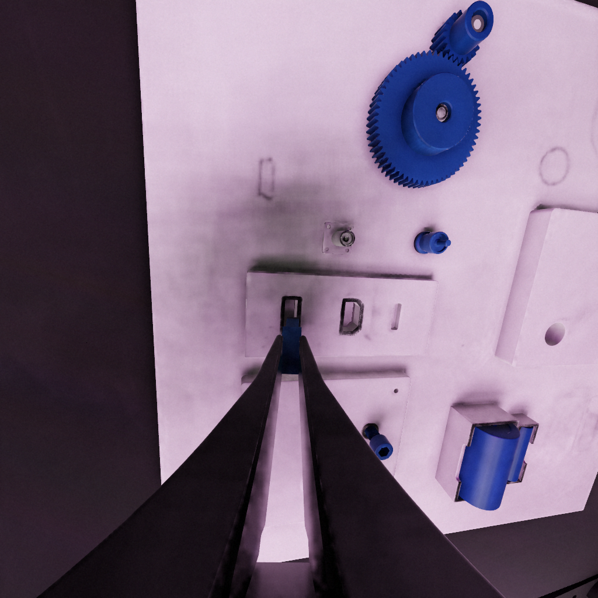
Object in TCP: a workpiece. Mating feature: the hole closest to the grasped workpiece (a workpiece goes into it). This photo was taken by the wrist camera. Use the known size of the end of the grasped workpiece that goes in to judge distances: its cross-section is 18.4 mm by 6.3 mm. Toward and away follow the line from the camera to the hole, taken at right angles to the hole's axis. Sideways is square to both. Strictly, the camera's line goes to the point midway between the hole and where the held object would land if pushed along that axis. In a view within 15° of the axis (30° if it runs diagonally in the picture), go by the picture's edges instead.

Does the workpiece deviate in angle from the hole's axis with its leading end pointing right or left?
Right
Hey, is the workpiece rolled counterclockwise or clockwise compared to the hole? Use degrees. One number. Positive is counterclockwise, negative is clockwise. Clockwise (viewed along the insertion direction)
3
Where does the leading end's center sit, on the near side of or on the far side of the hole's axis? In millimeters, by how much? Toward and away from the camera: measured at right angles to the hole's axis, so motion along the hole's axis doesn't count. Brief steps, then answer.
Leading end at (292, 331), hole at (290, 316)
Gap along the axis ≈ 9.8 mm
Pushed straight in, it lands at (289, 326)
Its miss has a component of 8.3 px to the far side
Scale that way ≈ 1.65 px/mm
Offset = 8.3 / 1.65 = 5.0 mm
Final answer: Far side, 5.0 mm
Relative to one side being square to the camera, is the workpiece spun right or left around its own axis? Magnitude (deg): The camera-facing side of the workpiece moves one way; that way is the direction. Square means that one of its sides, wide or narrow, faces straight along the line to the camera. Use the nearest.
Left, 2 degrees
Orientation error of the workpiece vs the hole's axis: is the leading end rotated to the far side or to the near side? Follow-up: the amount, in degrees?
Near side, 8 degrees
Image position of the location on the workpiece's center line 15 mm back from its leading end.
(291, 349)
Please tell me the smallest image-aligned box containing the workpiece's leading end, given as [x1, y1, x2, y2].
[286, 316, 298, 345]
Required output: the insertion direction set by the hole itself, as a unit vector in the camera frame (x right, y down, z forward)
[-0.18, -0.22, 0.96]
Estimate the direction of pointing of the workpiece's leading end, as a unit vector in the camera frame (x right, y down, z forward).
[0.02, -0.46, 0.89]
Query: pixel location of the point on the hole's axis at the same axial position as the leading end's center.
(293, 321)
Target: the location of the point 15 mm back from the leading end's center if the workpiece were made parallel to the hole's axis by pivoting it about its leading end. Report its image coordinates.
(297, 342)
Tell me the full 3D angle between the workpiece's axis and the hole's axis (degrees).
18 degrees
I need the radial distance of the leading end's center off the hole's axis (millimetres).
5.8 mm
